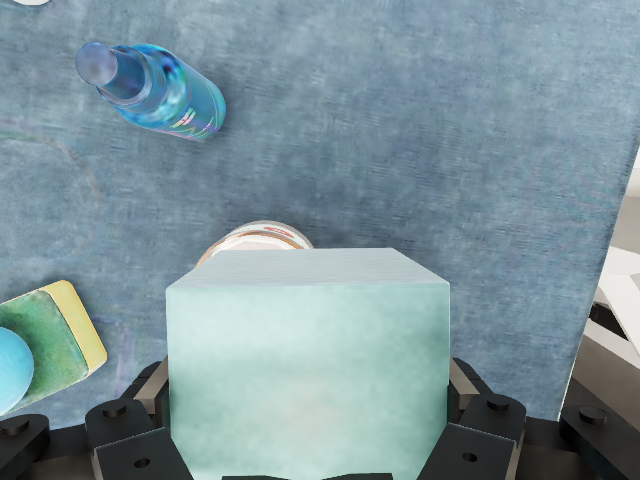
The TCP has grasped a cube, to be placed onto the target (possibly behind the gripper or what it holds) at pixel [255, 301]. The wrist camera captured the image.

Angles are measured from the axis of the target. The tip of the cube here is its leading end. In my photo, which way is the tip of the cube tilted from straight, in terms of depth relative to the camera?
Away from the camera
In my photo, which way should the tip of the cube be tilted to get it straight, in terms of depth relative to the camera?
Toward the camera
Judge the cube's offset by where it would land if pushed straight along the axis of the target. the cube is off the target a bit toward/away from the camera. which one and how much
toward, 20.3 mm
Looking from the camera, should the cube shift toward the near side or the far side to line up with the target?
Far side
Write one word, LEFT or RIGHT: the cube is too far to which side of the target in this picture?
RIGHT
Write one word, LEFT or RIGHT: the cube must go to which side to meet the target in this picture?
LEFT
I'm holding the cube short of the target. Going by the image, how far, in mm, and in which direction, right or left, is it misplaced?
28.1 mm, right
